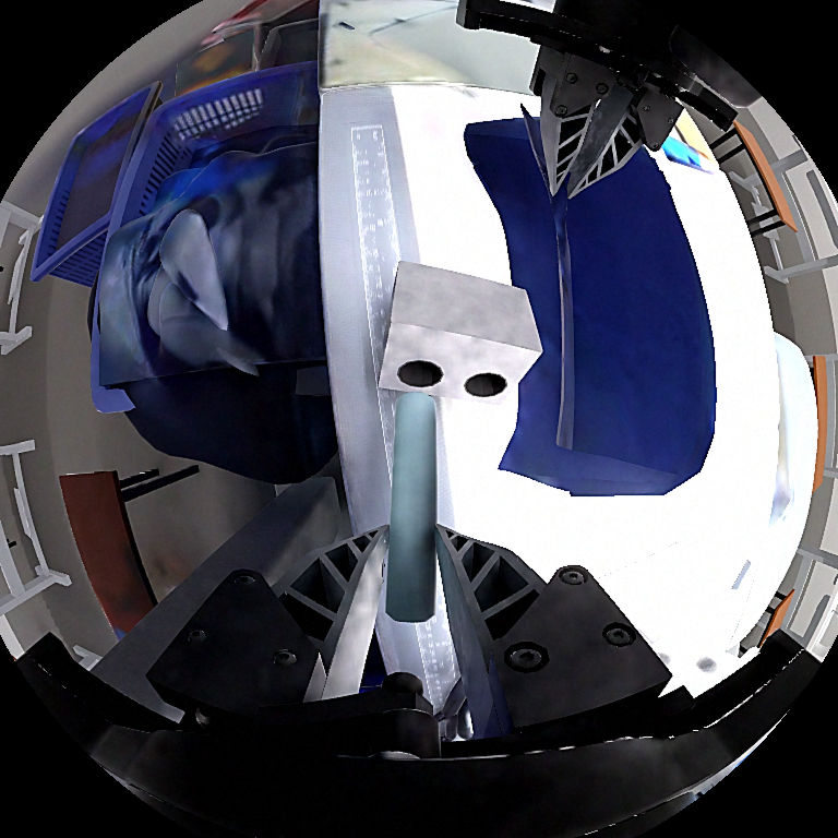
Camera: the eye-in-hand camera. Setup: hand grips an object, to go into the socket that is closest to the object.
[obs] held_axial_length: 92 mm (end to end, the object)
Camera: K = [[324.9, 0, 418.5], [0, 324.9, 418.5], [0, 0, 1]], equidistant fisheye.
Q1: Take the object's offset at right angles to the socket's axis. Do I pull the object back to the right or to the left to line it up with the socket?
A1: right
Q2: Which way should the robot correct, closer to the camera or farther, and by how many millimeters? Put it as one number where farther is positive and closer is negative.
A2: -1.6 mm
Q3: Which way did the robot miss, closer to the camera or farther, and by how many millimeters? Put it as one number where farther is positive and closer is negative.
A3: +1.6 mm
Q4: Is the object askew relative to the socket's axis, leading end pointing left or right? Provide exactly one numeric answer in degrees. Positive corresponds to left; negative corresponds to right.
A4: 1
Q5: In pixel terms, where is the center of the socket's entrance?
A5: (420, 374)
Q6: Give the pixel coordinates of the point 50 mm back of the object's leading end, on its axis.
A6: (413, 509)
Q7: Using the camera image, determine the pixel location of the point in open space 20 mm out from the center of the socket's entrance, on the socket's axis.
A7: (418, 411)
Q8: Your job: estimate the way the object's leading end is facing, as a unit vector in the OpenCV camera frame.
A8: [0.02, -0.87, 0.50]
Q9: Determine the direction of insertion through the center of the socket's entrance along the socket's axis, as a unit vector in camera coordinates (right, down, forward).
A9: [0.03, -0.87, 0.49]
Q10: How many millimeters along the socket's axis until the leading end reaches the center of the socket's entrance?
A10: 12.2 mm
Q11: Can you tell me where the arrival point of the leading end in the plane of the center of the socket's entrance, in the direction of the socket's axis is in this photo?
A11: (416, 376)
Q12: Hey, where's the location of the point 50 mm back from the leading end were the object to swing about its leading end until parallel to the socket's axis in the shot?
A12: (410, 509)
